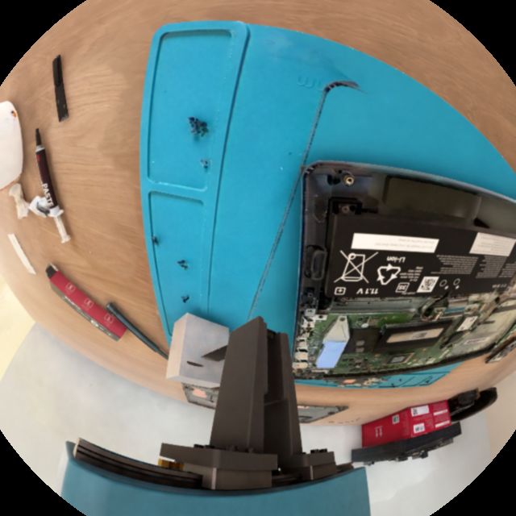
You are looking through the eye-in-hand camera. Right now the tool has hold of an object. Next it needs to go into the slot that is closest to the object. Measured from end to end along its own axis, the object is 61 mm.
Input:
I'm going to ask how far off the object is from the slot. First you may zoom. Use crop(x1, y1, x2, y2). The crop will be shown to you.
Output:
crop(140, 300, 240, 400)
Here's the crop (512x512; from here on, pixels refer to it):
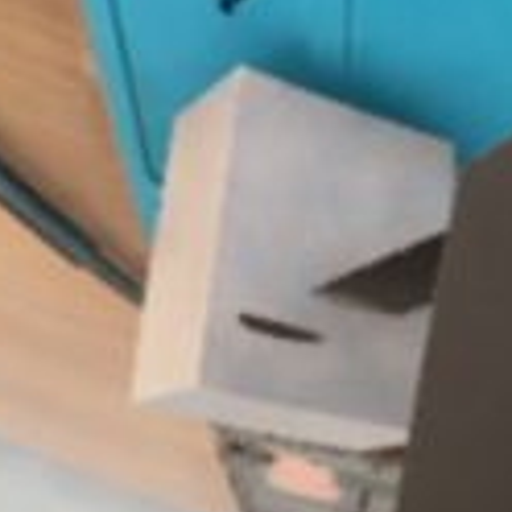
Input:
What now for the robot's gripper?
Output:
Tilt the object's tail end 5.5° nearer to the camera, pivoting on its leading end. Shift the object 0.0019 m further from the camera. Then push it straight in.
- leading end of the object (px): [350, 306]
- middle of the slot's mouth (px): [282, 331]
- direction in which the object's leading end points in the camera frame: [-0.72, 0.54, 0.44]
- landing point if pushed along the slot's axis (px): [272, 333]
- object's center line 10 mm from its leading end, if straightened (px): [387, 293]
